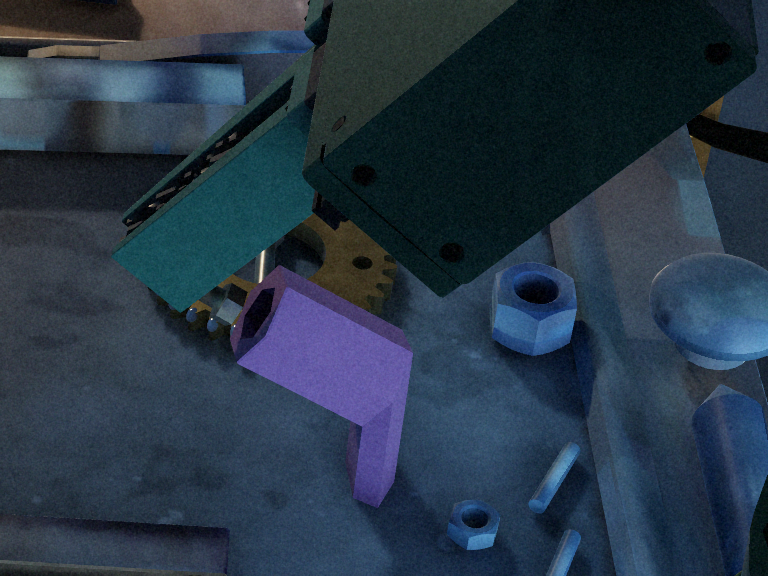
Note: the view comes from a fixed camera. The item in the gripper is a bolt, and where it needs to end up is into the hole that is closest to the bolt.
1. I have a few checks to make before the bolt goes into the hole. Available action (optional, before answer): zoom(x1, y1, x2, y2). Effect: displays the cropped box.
zoom(190, 250, 310, 370)
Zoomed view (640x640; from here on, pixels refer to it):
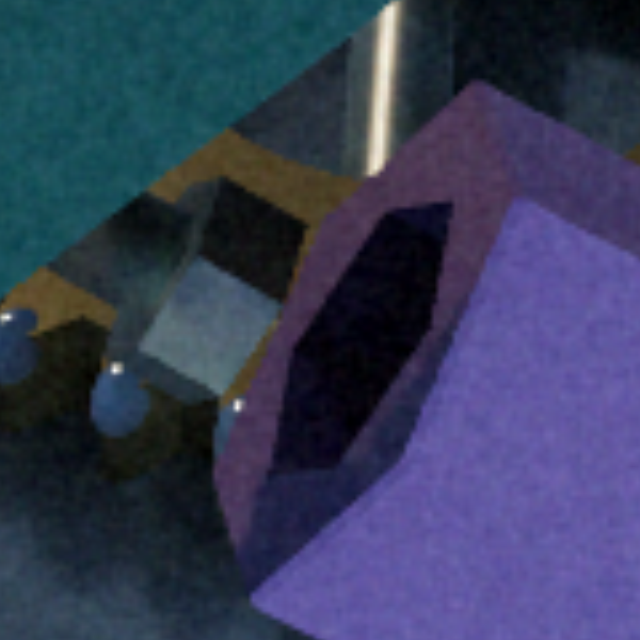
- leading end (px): [248, 314]
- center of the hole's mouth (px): [360, 338]
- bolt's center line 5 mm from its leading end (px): [162, 266]
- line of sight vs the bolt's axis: 76°
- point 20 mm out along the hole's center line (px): [17, 160]
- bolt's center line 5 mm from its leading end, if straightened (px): [162, 270]
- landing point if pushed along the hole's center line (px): [332, 358]
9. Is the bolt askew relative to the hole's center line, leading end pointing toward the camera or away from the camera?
toward
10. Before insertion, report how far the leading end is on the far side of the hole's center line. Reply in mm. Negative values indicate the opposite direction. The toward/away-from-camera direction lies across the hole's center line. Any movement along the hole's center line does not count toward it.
2
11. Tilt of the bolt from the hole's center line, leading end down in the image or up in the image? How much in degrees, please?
down, 2°
